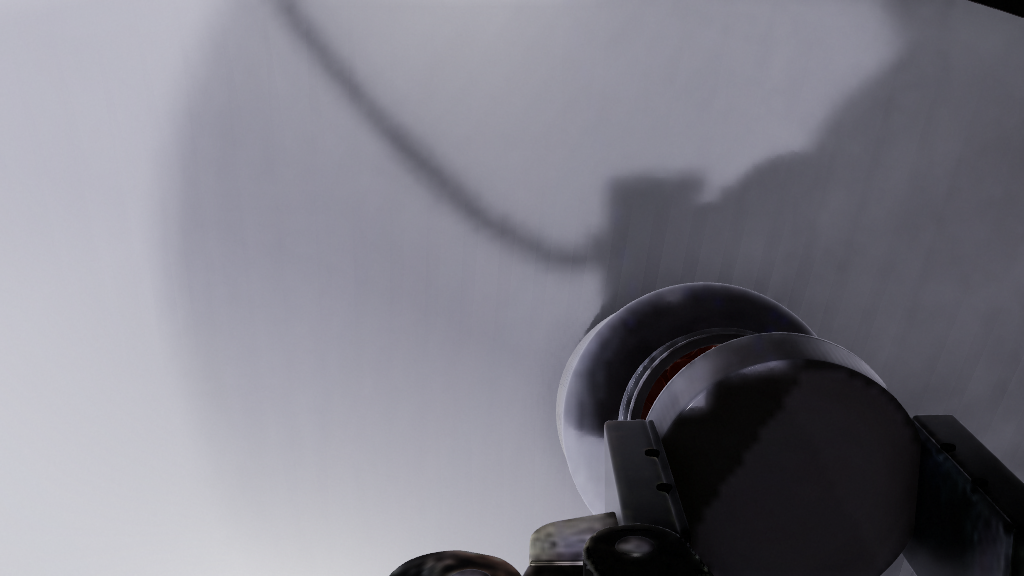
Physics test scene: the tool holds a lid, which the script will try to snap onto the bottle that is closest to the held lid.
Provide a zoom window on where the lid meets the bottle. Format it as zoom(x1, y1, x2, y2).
zoom(504, 56, 1024, 576)
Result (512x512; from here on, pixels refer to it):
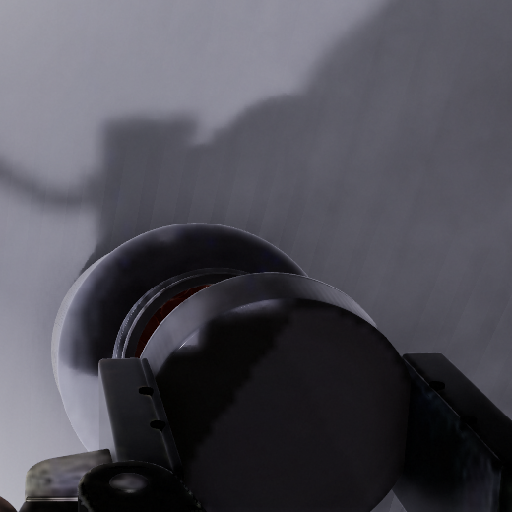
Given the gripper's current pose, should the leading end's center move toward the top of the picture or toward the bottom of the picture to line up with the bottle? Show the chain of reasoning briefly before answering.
Leading end at (262, 396), bottle at (222, 371)
Gap along the axis ≈ 25.7 mm
Pushed straight on, it lands at (230, 383)
Its miss has a component of 12.1 px toward the bottom of the picture
Scale that way ≈ 5.73 px/mm
Offset = 12.1 / 5.73 = 2.1 mm
So: Up
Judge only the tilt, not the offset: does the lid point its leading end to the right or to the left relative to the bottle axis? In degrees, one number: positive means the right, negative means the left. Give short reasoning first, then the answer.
Leading end at (262, 396)
10 mm back along its center line: (277, 425)
If it were straight, that would be at (276, 401)
The difference has a component of 1.5 px to the right
At about 7.0 px/mm, that's 1.5 / 7.0 = 0.2 mm
Its back end leans asin(0.2 / 10) = 1° that way, so its leading end points to the left
So: -1
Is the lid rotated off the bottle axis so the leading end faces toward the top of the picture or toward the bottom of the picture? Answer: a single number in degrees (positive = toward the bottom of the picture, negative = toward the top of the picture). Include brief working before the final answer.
Leading end at (262, 396)
10 mm back along its center line: (277, 425)
If it were straight, that would be at (276, 401)
The difference has a component of 23.9 px toward the bottom of the picture
At about 7.04 px/mm, that's 23.9 / 7.04 = 3.4 mm
Its back end leans asin(3.4 / 10) = 20° that way, so its leading end points toward the top of the picture
So: -20
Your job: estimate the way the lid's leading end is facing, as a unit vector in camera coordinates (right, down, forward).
[-0.01, -0.28, 0.96]
